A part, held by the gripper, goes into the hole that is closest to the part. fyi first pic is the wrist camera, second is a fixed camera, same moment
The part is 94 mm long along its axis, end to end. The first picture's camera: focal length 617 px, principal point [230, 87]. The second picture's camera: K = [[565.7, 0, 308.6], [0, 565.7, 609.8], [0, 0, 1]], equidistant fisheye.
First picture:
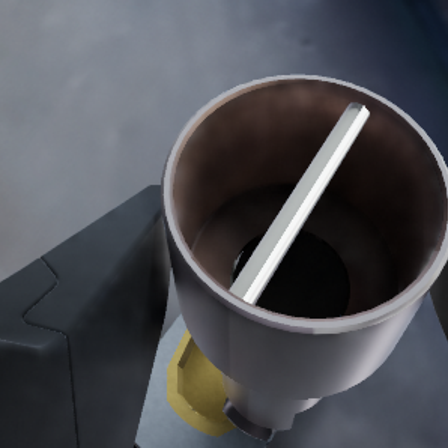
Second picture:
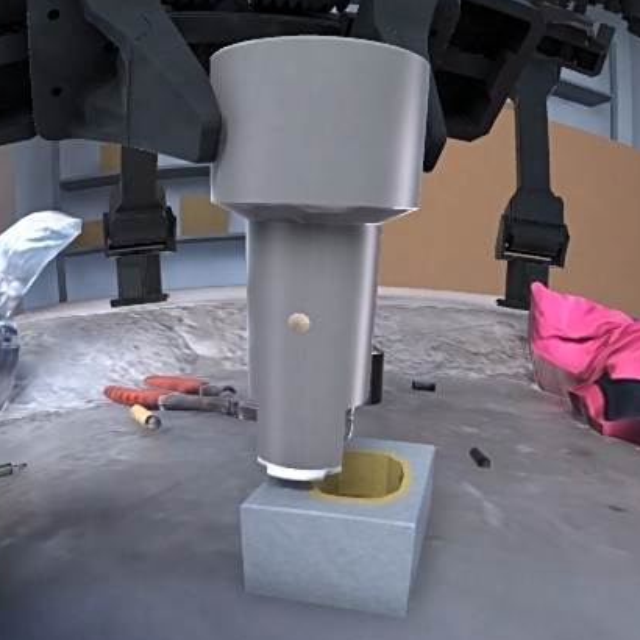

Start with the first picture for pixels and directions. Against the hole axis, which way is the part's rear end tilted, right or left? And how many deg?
Right, 2 degrees

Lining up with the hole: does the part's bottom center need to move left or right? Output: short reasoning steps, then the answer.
Bottom at [274, 371], hole at [230, 351]
Gap along the axis ≈ 5.3 mm
Pushed straight in, it lands at [274, 373]
Its miss has a component of 44.1 px right
Scale that way ≈ 3.66 px/mm
Offset = 44.1 / 3.66 = 12.0 mm
=> Left

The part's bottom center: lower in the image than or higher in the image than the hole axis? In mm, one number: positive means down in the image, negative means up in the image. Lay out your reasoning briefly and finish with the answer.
Bottom at [274, 371], hole at [230, 351]
Gap along the axis ≈ 5.3 mm
Pushed straight in, it lands at [274, 373]
Its miss has a component of 21.7 px down in the image
Scale that way ≈ 3.99 px/mm
Offset = 21.7 / 3.99 = 5.4 mm
=> 5.4

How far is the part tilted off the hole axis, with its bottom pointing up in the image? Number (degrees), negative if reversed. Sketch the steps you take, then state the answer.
Bottom at [274, 371]
50 mm back along its center line: [287, 298]
If it were straight, that would be at [279, 344]
The difference has a component of 46.7 px up in the image
At about 5.36 px/mm, that's 46.7 / 5.36 = 8.7 mm
Its rear end leans asin(8.7 / 50) = 10° that way, so its bottom points down in the image
=> -10
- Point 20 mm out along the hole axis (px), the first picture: [226, 341]
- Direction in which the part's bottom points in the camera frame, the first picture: [0.01, 0.64, 0.77]
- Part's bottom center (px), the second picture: [306, 451]
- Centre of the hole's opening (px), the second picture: [358, 472]
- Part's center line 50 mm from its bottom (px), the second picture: [313, 252]
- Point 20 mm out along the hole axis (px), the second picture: [361, 396]
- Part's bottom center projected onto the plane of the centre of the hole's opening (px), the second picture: [306, 471]
